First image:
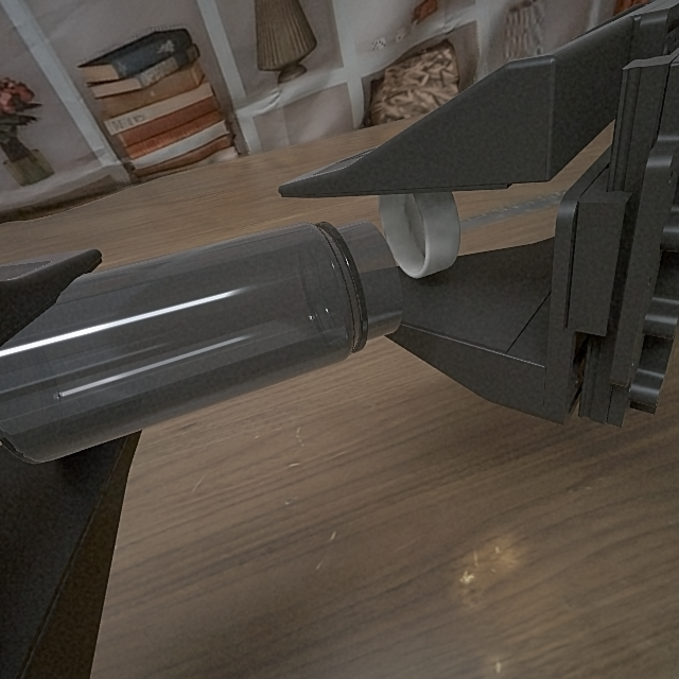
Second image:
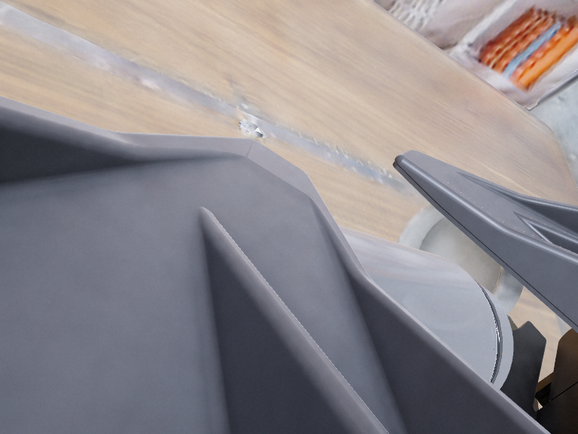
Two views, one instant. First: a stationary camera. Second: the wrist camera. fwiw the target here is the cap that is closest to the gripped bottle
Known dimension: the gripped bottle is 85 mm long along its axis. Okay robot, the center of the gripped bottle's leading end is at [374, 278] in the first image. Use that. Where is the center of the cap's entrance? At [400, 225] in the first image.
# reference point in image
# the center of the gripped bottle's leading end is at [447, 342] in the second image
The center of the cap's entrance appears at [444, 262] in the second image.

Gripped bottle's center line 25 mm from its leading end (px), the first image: [283, 304]
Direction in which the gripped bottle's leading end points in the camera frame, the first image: [0.92, -0.30, 0.27]
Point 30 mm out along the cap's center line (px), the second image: [372, 246]
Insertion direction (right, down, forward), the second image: [0.73, 0.18, 0.66]
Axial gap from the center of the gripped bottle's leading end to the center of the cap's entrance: 20 mm
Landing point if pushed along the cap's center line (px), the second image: [493, 347]
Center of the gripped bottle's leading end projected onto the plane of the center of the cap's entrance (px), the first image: [441, 254]
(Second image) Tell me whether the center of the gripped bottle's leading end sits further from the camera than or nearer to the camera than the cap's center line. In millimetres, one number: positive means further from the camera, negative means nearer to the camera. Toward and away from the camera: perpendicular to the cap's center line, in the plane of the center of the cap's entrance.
-17
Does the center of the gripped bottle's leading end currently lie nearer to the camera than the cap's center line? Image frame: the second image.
Yes
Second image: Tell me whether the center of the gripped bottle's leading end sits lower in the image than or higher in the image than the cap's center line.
Lower
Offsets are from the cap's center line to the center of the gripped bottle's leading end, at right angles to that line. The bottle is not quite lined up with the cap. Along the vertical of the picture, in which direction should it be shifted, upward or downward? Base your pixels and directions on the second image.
Upward
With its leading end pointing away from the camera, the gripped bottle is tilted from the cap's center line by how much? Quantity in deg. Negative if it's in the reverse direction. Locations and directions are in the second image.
7
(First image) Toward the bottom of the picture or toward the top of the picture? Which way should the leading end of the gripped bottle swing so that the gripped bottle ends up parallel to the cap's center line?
Up
